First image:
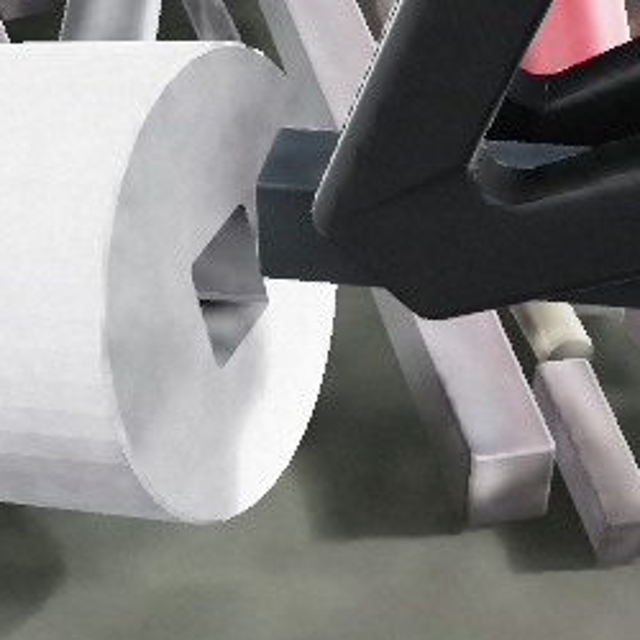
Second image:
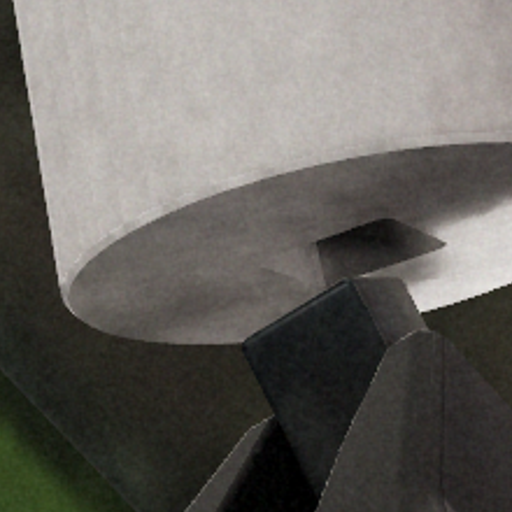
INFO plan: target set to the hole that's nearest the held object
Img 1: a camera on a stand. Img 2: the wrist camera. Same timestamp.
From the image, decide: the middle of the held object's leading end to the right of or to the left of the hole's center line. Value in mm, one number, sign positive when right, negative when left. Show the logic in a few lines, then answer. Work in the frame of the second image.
Leading end at [319, 306], hole at [354, 254]
Gap along the axis ≈ 5.7 mm
Pushed straight in, it lands at [304, 230]
Its miss has a component of 44.1 px left
Scale that way ≈ 13.8 px/mm
Offset = 44.1 / 13.8 = 3.2 mm
=> -3.2
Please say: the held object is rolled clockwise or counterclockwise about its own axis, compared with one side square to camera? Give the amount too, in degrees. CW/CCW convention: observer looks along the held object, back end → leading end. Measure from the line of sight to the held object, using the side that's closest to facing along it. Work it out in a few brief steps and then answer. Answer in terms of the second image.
Across its leading end, its midline runs from [263, 340] to [377, 271]
Square to the camera, that would run from [256, 339] to [382, 274]
So it's rolled about 21° counterclockwise
=> 21 degrees counterclockwise
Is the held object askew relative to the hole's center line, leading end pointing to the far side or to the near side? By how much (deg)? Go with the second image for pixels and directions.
5 degrees to the near side
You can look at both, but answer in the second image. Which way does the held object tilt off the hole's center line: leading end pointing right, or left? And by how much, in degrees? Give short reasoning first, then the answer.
Leading end at [319, 306]
10 mm back along its center line: [385, 433]
If it were straight, that would be at [347, 445]
The difference has a component of 39.2 px right
At about 14.61 px/mm, that's 39.2 / 14.61 = 2.7 mm
Its back end leans asin(2.7 / 10) = 16° that way, so its leading end points left
=> 16 degrees left
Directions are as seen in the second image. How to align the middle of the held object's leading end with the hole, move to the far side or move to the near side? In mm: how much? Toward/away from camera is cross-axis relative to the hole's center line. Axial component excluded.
8.2 mm to the far side
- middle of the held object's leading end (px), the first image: [267, 202]
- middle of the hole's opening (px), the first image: [231, 286]
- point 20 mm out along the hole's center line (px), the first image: [434, 296]
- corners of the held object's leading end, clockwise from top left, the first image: [277, 122], [281, 220], [257, 281], [251, 182]
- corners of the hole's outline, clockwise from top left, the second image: [252, 263], [387, 216], [451, 244], [324, 288]
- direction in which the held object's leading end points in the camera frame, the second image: [-0.46, -0.87, 0.19]
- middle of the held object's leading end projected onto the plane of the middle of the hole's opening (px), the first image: [210, 200]
